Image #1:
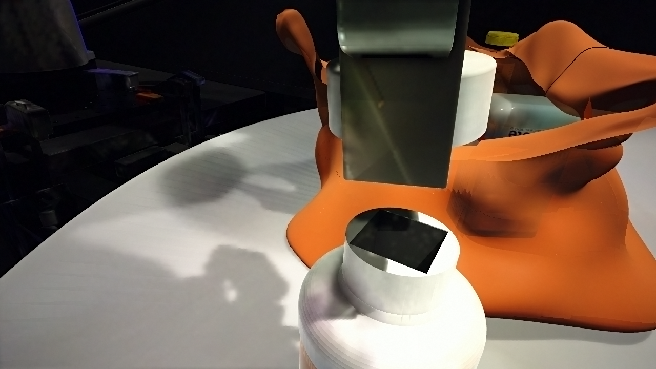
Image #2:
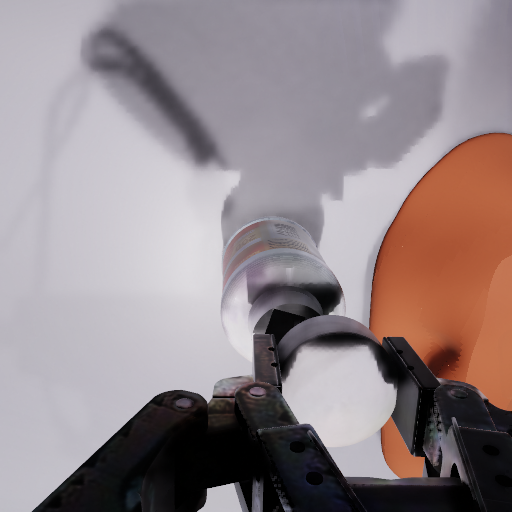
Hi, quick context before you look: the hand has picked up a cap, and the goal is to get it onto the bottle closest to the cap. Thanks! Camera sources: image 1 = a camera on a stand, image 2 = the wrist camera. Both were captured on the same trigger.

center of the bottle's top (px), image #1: (401, 237)
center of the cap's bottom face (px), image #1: (404, 121)
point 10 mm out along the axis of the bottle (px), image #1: (407, 206)
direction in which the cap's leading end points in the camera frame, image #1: [0.05, 0.88, 0.47]
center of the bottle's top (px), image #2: (290, 339)
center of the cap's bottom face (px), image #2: (328, 369)
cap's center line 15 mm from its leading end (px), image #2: (337, 391)
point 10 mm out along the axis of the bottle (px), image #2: (293, 351)
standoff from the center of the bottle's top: 0.0296 m
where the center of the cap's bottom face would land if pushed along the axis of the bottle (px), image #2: (313, 329)
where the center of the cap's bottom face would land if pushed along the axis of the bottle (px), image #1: (389, 217)

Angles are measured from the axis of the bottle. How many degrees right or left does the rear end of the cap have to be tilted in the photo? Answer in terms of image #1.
6° right.

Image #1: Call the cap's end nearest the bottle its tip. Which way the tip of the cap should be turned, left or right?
It should be turned to the left.

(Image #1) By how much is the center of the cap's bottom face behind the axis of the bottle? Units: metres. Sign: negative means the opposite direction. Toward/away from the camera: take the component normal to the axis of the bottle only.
0.0089

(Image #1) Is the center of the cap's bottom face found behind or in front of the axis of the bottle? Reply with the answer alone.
behind
